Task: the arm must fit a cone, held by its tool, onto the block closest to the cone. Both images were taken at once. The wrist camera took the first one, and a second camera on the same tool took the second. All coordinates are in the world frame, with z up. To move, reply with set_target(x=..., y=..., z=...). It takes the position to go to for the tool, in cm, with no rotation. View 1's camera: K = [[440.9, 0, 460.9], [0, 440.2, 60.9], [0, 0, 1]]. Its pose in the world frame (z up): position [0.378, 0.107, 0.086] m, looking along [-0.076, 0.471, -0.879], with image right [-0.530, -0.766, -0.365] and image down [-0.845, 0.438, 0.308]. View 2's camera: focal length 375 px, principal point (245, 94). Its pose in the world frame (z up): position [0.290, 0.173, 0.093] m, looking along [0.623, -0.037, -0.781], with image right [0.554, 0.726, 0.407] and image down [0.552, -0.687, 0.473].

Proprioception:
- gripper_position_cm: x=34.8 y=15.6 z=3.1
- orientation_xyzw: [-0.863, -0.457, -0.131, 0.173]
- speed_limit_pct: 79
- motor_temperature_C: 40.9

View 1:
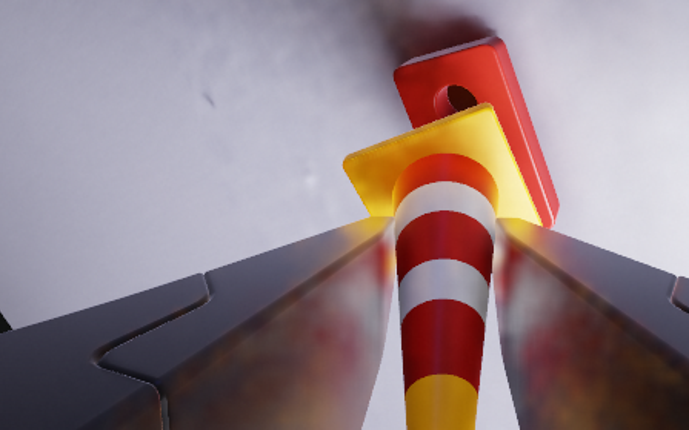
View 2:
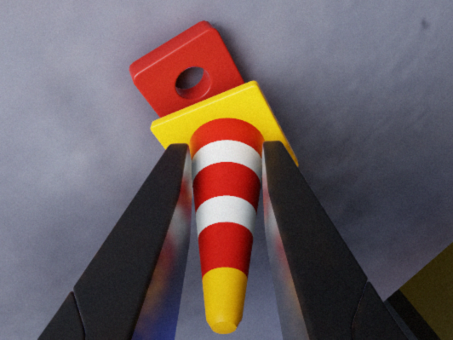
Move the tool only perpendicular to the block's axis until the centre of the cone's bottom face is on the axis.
set_target(x=34.8, y=15.7, z=3.1)
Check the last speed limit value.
79%
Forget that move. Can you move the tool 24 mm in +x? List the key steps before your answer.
Now at x=34.8 y=15.6 z=3.1
Move by x=2.4 y=0.0 z=0.0
x: 34.8 + 2.4 = 37.2
y: 15.6 + 0.0 = 15.6
z: 3.1 + 0.0 = 3.1
=> set_target(x=37.2, y=15.6, z=3.1)
